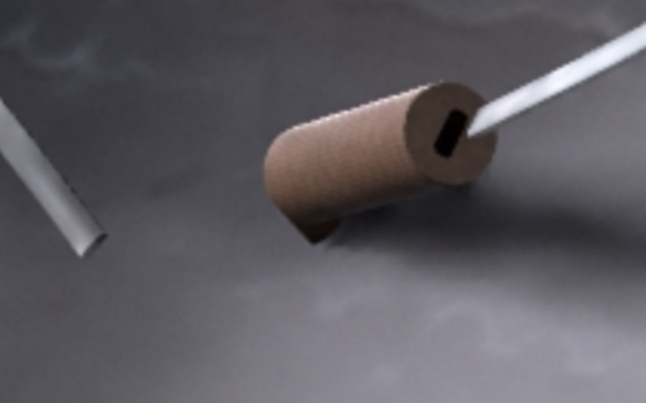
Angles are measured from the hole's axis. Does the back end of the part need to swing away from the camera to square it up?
Yes
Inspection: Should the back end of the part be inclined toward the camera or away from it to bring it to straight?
The back end should be inclined 4° away from the camera.
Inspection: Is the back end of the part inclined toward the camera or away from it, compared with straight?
The back end is inclined 4° toward the camera.
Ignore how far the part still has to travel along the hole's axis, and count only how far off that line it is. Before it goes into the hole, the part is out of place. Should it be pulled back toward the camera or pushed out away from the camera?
Pulled back
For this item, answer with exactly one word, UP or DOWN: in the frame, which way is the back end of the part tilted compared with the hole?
UP
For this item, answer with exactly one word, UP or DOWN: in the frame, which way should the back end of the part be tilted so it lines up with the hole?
DOWN
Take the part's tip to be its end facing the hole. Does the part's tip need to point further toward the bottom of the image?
No
